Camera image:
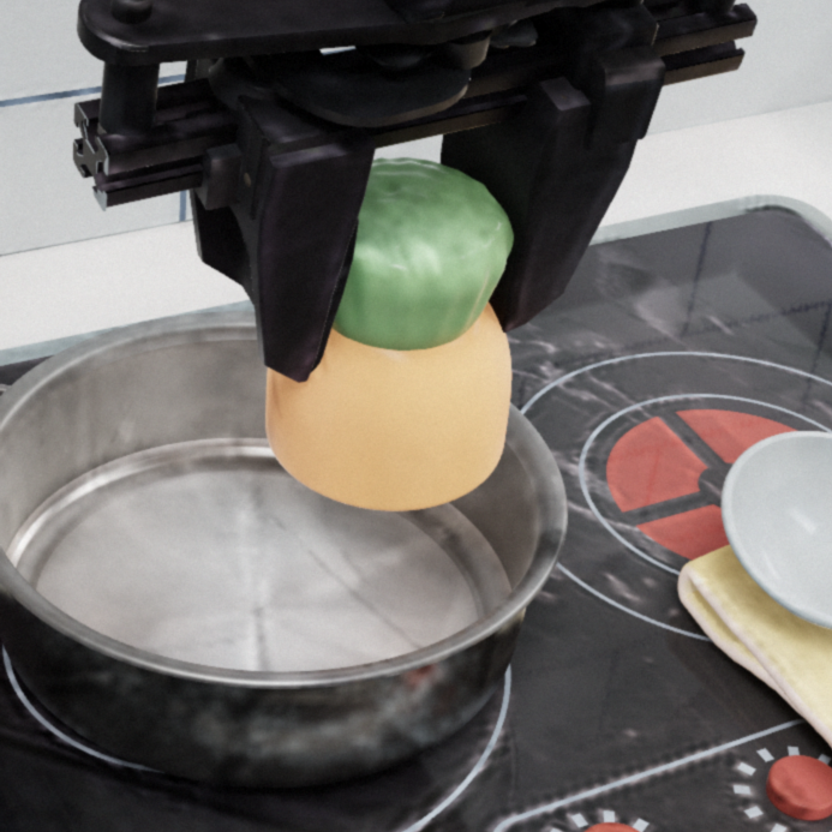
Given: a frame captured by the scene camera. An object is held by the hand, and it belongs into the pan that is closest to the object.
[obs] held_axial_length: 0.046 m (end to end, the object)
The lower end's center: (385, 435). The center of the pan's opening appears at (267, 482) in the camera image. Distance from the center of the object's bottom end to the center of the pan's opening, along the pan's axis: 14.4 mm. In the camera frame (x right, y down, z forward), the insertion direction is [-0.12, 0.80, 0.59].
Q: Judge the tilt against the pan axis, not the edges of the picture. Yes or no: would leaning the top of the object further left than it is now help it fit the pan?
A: no
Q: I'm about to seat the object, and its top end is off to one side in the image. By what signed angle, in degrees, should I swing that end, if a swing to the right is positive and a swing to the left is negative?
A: 2°
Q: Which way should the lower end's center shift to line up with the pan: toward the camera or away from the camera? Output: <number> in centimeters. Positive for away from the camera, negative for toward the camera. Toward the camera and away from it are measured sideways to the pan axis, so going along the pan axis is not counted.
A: 0.33
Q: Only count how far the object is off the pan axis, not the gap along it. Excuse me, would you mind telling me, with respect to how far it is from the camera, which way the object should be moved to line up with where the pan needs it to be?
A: Farther from the camera
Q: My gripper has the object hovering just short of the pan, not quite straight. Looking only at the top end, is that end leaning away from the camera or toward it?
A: Toward the camera.
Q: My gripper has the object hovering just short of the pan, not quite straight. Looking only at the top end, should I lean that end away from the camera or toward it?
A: Away from the camera.
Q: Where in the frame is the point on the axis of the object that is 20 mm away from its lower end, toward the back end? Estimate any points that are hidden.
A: (393, 332)
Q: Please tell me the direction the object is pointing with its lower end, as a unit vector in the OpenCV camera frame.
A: [-0.08, 0.77, 0.63]
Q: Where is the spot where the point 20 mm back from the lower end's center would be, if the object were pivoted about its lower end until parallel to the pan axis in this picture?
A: (398, 329)
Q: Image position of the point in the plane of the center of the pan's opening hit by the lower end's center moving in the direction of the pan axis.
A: (376, 506)
